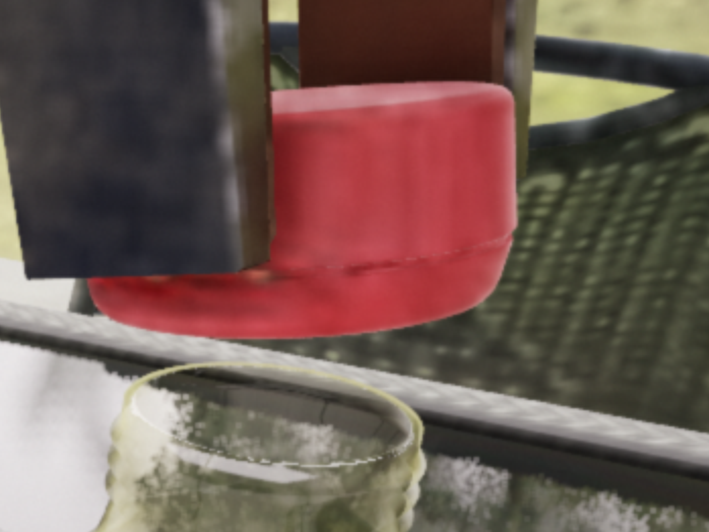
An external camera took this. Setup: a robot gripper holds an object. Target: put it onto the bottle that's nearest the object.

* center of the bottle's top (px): [270, 409]
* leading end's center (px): [286, 300]
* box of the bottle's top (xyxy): [122, 362, 423, 467]
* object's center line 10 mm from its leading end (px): [290, 190]
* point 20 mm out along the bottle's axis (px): [306, 204]
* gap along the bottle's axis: 11.0 mm
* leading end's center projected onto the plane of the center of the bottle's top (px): [267, 409]
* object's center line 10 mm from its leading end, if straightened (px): [305, 192]
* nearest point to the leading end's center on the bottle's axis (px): [289, 300]

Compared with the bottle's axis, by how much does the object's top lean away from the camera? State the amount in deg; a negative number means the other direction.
+4

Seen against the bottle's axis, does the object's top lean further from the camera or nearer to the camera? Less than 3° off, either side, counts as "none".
further
